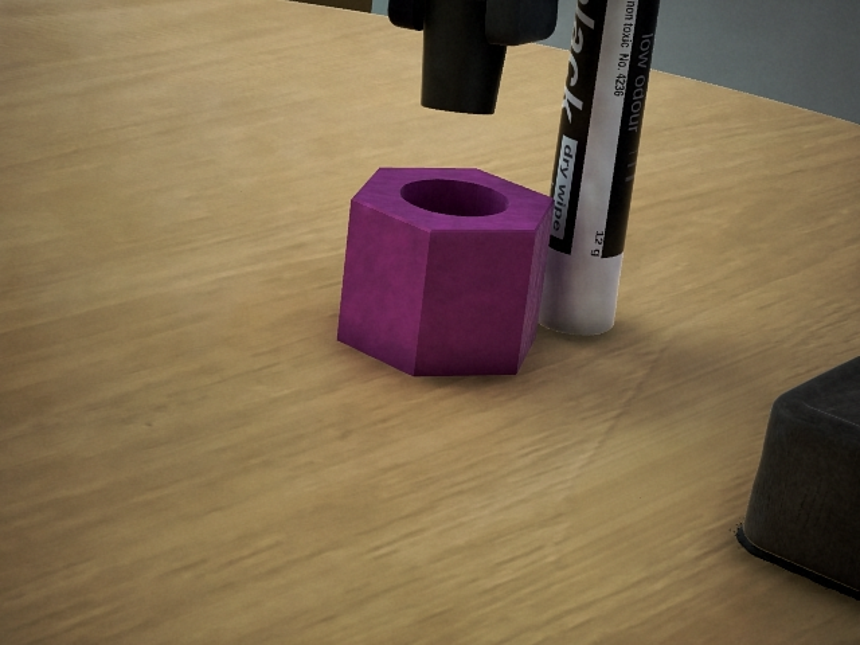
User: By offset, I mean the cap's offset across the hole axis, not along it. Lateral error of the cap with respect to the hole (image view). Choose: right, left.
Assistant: Left
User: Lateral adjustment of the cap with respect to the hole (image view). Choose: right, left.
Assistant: Right
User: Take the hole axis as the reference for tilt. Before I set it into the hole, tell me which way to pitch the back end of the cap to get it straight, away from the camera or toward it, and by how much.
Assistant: Toward the camera by 13°
